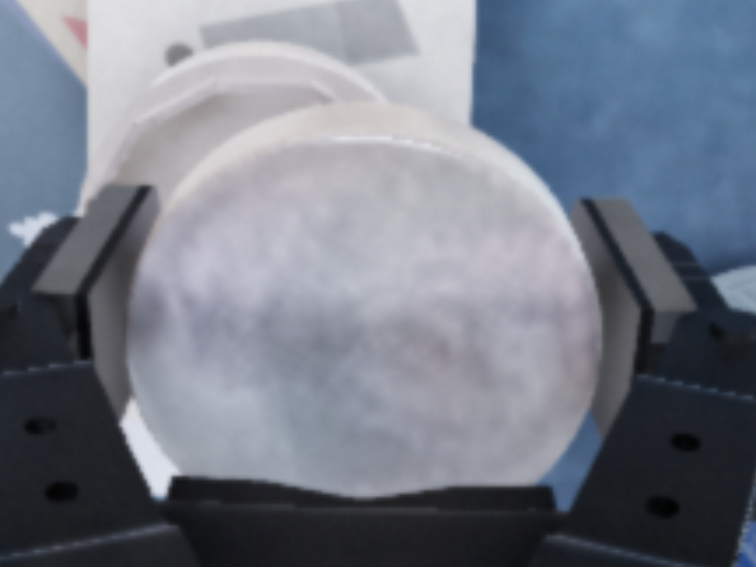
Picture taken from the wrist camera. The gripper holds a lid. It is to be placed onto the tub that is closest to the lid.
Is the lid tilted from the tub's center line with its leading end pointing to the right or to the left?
right
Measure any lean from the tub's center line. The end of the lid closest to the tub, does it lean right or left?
It leans right.
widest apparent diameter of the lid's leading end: 446 px
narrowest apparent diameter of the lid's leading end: 395 px
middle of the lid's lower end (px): (362, 315)
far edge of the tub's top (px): (277, 422)
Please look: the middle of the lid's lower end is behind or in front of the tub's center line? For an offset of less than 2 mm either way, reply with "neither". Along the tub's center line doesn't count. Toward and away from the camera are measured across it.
behind
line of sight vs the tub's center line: 16°
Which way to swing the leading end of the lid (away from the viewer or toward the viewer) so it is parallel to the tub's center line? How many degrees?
away, 8°
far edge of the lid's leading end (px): (380, 496)
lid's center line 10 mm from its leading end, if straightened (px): (369, 342)
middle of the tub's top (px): (258, 258)
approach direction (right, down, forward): [-0.10, -0.14, 0.98]
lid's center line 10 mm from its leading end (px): (362, 352)
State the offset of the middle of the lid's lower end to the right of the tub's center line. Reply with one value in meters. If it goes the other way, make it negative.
0.0134
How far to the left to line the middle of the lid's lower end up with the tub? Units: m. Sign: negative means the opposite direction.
0.0134
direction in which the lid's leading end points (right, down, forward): [-0.01, -0.28, 0.96]
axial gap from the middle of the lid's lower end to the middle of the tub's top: 0.0185 m
